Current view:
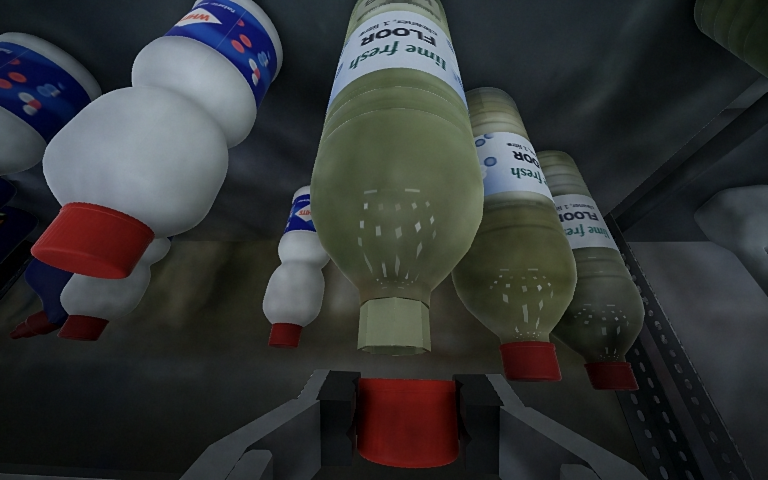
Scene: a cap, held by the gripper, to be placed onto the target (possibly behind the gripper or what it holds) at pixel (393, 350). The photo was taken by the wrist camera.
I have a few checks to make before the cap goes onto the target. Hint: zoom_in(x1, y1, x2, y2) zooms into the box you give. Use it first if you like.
zoom_in(330, 310, 500, 480)
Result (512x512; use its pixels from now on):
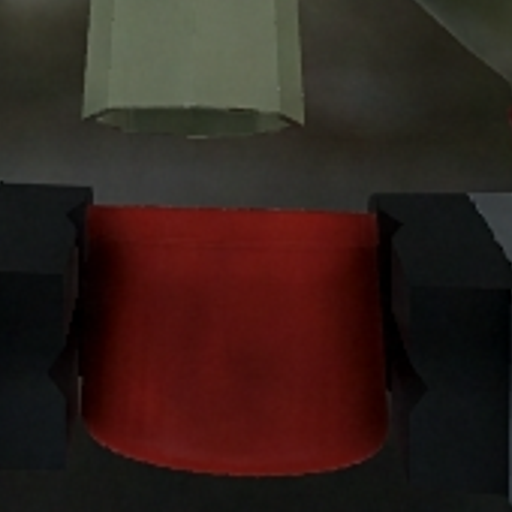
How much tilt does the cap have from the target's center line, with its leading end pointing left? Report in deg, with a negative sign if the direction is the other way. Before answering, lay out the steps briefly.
Leading end at (229, 208)
10 mm back along its center line: (231, 321)
If it were straight, that would be at (230, 321)
The difference has a component of 0.5 px right
At about 9.98 px/mm, that's 0.5 / 9.98 = 0.1 mm
Its back end leans asin(0.1 / 10) = 1° that way, so its leading end points left
Final answer: +1
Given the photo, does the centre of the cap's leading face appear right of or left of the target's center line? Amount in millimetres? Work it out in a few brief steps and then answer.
Leading end at (229, 208), target at (191, 123)
Gap along the axis ≈ 8.6 mm
Pushed straight on, it lands at (228, 121)
Its miss has a component of 37.3 px right
Scale that way ≈ 8.79 px/mm
Offset = 37.3 / 8.79 = 4.2 mm
Final answer: right, 4.2 mm
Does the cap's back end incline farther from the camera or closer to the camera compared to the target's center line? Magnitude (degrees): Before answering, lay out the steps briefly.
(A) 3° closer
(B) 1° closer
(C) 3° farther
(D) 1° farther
If it were straight, the cap would be seen about 87° from end-on
It's seen about 90° from end-on
Its back end leans 90 - 87 = 3° farther from the camera, so its leading end points closer to the camera
Final answer: C
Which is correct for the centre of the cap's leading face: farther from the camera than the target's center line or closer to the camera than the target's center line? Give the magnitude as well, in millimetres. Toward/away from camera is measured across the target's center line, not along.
Unclear from this view: probably between 5.0 mm closer and 5.0 mm farther. I'd look again from closer, or from another side.
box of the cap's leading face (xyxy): [84, 204, 378, 212]
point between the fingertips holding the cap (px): (229, 243)
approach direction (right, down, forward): [0.03, -0.85, 0.52]
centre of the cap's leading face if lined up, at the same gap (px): (190, 208)
